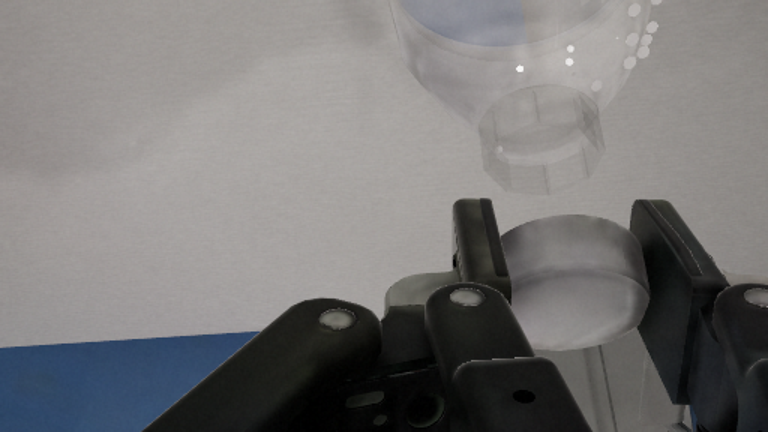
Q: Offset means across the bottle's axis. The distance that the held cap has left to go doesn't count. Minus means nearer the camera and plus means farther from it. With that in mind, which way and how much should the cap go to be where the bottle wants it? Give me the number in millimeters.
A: -2.6 mm
